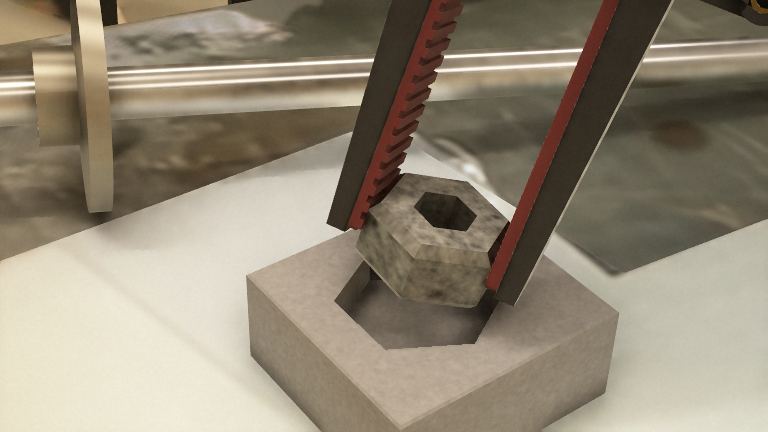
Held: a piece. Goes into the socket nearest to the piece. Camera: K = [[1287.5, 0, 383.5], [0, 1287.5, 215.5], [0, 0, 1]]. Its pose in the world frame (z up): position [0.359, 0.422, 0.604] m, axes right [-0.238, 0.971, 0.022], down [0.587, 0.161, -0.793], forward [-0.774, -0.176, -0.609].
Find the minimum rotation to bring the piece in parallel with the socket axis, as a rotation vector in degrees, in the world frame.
[13, 4, 0]
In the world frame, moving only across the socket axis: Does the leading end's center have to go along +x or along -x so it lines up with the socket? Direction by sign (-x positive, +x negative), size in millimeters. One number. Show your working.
Move right ≈ -1.1 mm, along [-0.18, 0.98, 0.00]
Move to the far side ≈ -2.0 mm, along [-0.98, -0.18, 0.00]
x: -1.1 × -0.18 + -2.0 × -0.98 = 2.2 mm
Answer: -2.2
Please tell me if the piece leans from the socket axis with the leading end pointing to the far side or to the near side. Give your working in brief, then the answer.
Leading end at (426, 263)
10 mm back along its center line: (438, 230)
If it were straight, that would be at (428, 229)
The difference has a component of 0.9 px to the far side
At about 2.73 px/mm, that's 0.9 / 2.73 = 0.3 mm
Its upper end leans asin(0.3 / 10) = 2° that way, so its leading end points to the near side
Answer: Near side
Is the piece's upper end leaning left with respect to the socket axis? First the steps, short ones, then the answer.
Leading end at (426, 263)
10 mm back along its center line: (438, 230)
If it were straight, that would be at (428, 229)
The difference has a component of 10.1 px right
At about 4.43 px/mm, that's 10.1 / 4.43 = 2.3 mm
Its upper end leans asin(2.3 / 10) = 13° that way, so its leading end points left
Answer: No
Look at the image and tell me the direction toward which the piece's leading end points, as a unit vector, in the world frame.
[0.07, -0.22, -0.97]
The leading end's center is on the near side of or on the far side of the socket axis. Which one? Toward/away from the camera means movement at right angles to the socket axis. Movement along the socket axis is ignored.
Far side
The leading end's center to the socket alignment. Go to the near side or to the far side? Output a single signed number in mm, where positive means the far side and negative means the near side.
-2.0
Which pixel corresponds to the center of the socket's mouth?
(420, 295)
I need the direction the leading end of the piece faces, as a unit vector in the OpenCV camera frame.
[-0.25, 0.78, 0.57]
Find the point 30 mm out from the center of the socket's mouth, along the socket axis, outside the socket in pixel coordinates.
(425, 191)
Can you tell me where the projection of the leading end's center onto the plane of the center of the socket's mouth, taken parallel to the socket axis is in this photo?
(425, 290)
